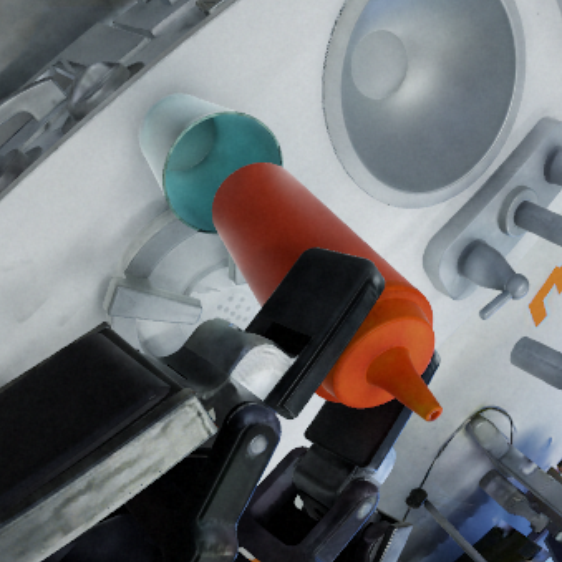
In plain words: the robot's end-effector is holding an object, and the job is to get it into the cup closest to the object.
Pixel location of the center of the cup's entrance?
[225, 175]

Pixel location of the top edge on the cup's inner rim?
[223, 114]

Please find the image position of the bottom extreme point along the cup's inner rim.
[227, 231]

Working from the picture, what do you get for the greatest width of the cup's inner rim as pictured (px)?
122

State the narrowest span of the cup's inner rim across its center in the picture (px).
109

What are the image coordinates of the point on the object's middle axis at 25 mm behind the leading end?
[281, 237]

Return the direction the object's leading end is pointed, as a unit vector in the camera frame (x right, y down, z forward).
[-0.37, -0.31, 0.88]

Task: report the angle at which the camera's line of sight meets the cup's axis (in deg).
27

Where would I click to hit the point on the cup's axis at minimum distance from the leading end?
[234, 183]

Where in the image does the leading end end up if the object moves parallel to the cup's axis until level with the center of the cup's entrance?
[246, 197]

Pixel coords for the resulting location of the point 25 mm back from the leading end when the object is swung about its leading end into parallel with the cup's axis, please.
[287, 232]

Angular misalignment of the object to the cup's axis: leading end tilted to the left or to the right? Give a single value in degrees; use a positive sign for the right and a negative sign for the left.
4

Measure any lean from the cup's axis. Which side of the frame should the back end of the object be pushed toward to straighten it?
Right

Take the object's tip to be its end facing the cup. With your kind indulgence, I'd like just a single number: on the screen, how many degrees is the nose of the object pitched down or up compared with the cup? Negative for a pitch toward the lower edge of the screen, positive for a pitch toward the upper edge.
+3°

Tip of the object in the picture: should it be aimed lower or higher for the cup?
lower

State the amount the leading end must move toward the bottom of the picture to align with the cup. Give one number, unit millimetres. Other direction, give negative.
-10.0
